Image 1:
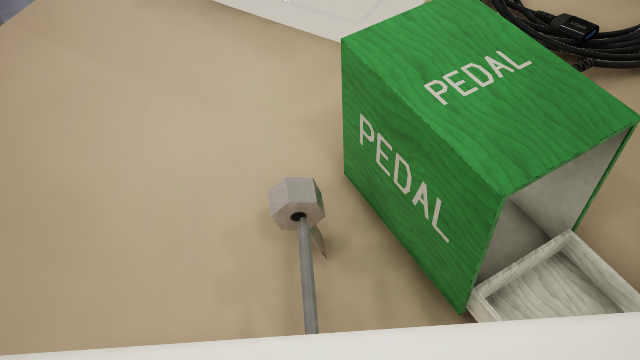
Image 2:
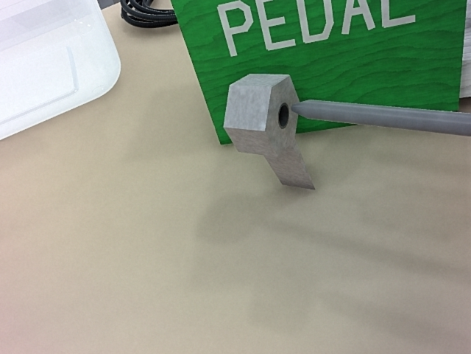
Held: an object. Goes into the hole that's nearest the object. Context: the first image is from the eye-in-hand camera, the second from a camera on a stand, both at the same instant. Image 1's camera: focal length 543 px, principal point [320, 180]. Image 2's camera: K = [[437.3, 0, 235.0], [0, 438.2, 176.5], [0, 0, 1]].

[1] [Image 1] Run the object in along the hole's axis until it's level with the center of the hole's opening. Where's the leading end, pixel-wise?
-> [302, 213]
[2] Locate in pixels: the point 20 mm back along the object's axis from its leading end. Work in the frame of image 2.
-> [351, 113]
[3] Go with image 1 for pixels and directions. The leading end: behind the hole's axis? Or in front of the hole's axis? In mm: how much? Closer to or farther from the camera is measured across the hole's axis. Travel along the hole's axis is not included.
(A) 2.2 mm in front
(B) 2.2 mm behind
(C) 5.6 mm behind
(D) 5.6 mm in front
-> A
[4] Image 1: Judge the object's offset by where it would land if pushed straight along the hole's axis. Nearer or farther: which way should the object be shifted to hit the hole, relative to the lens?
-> Farther
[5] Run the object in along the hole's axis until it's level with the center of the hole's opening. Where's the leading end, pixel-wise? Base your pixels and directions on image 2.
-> [284, 107]
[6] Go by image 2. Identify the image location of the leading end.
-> [292, 107]
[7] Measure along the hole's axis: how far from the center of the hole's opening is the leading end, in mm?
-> 2.6 mm
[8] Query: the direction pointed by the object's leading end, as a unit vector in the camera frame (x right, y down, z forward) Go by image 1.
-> [-0.09, -0.78, 0.62]
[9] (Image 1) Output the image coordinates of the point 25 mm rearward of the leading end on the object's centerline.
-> [306, 263]
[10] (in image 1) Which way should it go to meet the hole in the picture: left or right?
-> Left
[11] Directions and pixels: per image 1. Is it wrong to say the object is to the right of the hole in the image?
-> No
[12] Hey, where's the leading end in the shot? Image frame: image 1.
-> [302, 218]
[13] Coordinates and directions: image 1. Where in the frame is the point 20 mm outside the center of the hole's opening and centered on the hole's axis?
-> [303, 251]
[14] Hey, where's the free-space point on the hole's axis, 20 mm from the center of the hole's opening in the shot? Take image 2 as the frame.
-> [343, 120]
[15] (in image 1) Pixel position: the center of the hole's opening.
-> [298, 216]
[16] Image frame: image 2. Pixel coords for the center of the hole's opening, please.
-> [283, 115]
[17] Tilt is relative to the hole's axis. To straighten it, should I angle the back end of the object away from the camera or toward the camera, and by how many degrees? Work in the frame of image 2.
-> Away from the camera, 3 degrees
